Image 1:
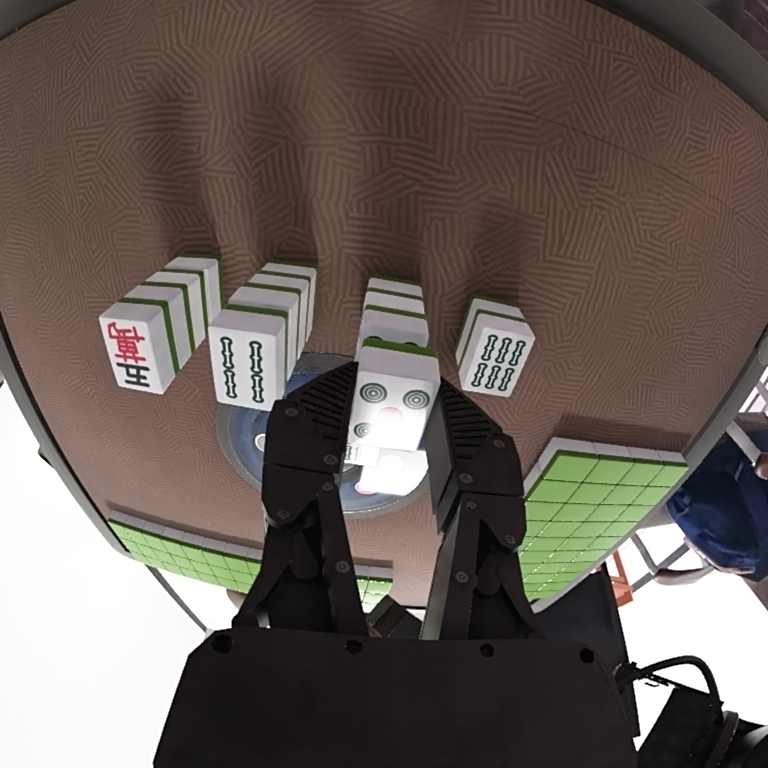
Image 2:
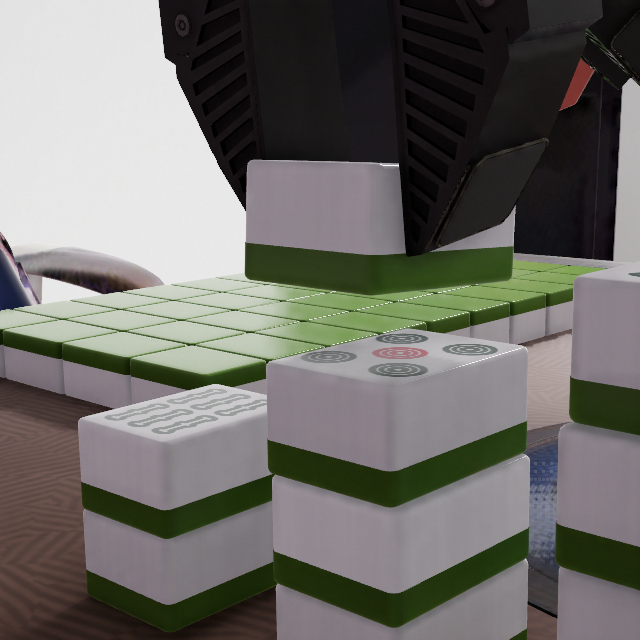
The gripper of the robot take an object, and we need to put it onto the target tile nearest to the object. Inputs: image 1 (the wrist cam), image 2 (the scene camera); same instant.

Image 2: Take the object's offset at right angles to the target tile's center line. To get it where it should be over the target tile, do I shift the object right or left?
right

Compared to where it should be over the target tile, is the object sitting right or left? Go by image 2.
left

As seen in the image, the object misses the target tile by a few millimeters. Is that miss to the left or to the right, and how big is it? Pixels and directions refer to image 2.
To the left, 4 mm

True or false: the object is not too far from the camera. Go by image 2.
True

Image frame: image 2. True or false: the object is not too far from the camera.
True

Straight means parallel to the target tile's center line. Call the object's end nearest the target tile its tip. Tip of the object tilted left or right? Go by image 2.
Left

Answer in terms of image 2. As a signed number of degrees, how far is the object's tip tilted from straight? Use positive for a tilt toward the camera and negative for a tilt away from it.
+3°

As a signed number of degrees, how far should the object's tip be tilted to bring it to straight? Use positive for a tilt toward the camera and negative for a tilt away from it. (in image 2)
-3°
